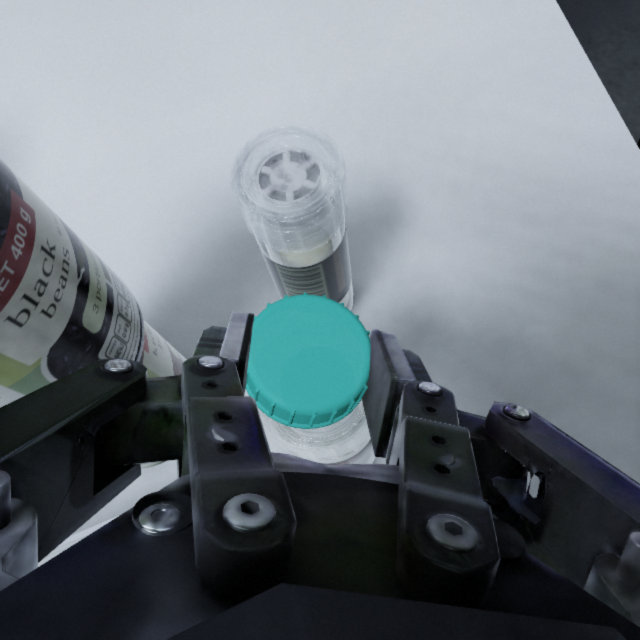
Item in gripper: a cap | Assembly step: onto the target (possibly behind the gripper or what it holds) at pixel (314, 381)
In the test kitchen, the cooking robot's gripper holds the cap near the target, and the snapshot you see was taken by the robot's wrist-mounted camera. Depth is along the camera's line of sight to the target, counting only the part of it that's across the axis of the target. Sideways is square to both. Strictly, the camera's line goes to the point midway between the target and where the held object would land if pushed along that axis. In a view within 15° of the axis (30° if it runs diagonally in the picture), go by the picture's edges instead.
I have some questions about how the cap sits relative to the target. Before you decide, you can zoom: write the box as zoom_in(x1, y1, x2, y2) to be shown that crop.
zoom_in(150, 270, 430, 550)
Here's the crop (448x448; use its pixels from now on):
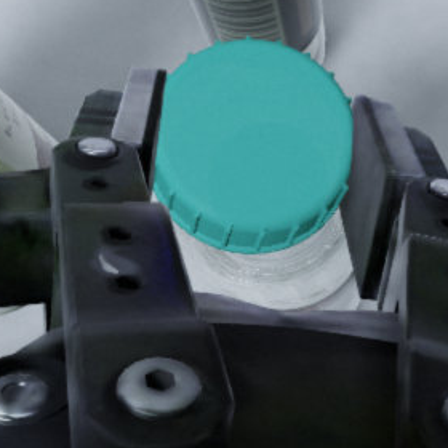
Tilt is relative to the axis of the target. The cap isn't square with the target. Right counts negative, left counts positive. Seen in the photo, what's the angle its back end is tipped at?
-14°
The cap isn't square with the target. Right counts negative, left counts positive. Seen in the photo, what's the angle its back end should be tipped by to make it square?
14°
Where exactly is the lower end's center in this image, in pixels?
(248, 151)
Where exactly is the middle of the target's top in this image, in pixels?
(262, 178)
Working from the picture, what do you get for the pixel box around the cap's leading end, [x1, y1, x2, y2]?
[144, 57, 349, 254]
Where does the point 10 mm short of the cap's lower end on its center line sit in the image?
(255, 131)
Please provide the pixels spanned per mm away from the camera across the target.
4.5
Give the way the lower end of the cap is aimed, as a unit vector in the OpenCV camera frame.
[-0.14, 0.44, 0.89]
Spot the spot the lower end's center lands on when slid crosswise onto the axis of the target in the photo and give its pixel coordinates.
(251, 152)
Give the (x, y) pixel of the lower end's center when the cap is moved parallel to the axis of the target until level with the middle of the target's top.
(260, 177)
